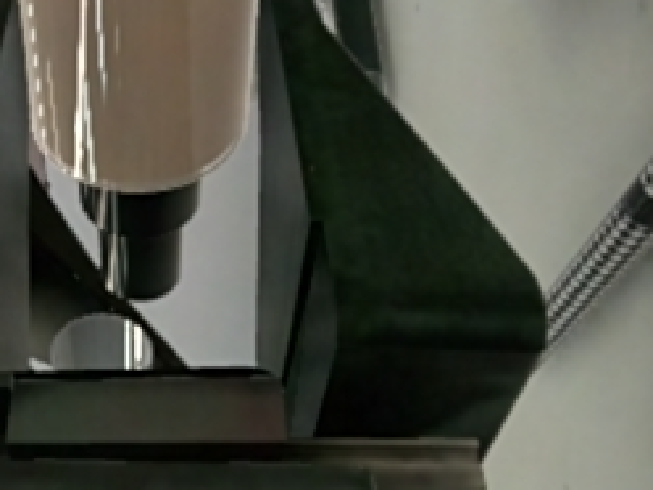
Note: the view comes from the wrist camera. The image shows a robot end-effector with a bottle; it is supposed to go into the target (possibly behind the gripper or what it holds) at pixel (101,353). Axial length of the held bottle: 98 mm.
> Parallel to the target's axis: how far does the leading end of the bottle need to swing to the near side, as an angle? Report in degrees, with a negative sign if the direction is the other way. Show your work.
If it were straight, the bottle would be seen about 43° from end-on
It's seen about 44° from end-on
Its tail end leans 44 - 43 = 1° to the far side, so its leading end points to the near side
=> -1
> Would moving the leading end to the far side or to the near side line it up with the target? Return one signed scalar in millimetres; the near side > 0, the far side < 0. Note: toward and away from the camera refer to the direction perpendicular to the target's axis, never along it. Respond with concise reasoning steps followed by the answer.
Leading end at [141, 275], target at [101, 353]
Gap along the axis ≈ 25.5 mm
Pushed straight in, it lands at [140, 355]
Its miss has a component of 2.9 px to the near side
Scale that way ≈ 3.57 px/mm
Offset = 2.9 / 3.57 = 0.8 mm
=> -0.8
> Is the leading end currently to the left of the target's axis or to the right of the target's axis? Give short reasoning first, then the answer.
Leading end at [141, 275], target at [101, 353]
Gap along the axis ≈ 25.5 mm
Pushed straight in, it lands at [140, 355]
Its miss has a component of 39.7 px right
Scale that way ≈ 4.57 px/mm
Offset = 39.7 / 4.57 = 8.7 mm
=> right
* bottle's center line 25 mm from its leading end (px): [139, 180]
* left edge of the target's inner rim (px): [51, 353]
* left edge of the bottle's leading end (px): [100, 276]
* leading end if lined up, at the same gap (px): [97, 273]
